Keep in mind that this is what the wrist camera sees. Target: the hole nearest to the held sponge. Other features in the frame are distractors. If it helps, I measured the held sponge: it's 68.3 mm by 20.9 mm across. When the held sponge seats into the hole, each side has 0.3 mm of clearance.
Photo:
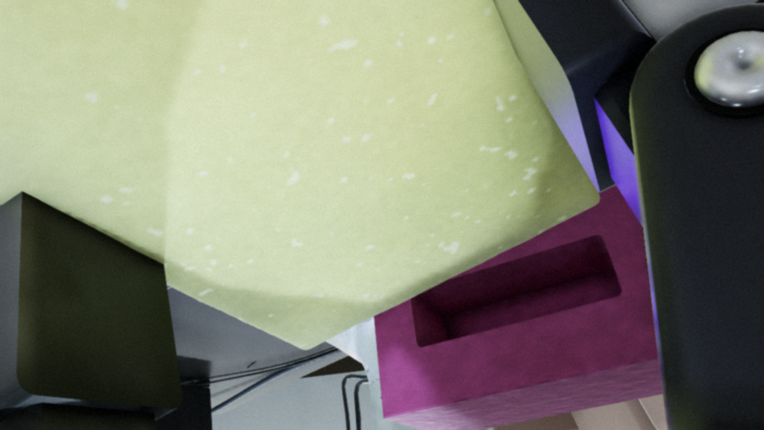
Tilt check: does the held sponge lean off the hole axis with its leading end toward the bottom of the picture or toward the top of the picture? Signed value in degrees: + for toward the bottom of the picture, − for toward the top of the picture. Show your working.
Leading end at (429, 245)
50 mm back along its center line: (291, 100)
If it were straight, that would be at (287, 107)
The difference has a component of 6.5 px toward the top of the picture
At about 5.49 px/mm, that's 6.5 / 5.49 = 1.2 mm
Its rear end leans asin(1.2 / 50) = 1° that way, so its leading end points toward the bottom of the picture
Final answer: 1
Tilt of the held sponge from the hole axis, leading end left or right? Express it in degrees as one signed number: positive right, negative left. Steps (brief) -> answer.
Leading end at (429, 245)
50 mm back along its center line: (291, 100)
If it were straight, that would be at (287, 107)
The difference has a component of 3.8 px right
At about 6.15 px/mm, that's 3.8 / 6.15 = 0.6 mm
Its rear end leans asin(0.6 / 50) = 1° that way, so its leading end points left
Final answer: -1
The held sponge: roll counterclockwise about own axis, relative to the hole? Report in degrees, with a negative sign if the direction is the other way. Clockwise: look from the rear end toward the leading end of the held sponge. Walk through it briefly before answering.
Across its leading end, its midline runs from (298, 313) to (578, 166)
Matched to the hole, that would run from (296, 288) to (591, 192)
So it's rolled about 11° counterclockwise
Final answer: 11
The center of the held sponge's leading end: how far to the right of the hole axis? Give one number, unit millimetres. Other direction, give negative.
3.9
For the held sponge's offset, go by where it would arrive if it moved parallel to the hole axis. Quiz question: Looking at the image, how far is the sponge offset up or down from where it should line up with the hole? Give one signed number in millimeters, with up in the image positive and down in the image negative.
-15.2 mm
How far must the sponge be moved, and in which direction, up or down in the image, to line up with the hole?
15.2 mm up
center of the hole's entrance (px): (506, 293)
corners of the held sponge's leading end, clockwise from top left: (291, 276), (555, 132), (604, 205), (306, 354)
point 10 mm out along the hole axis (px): (497, 283)
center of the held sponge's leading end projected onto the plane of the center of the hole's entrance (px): (523, 336)
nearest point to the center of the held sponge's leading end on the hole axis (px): (410, 188)
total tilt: 2°
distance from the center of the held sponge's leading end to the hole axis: 15.7 mm
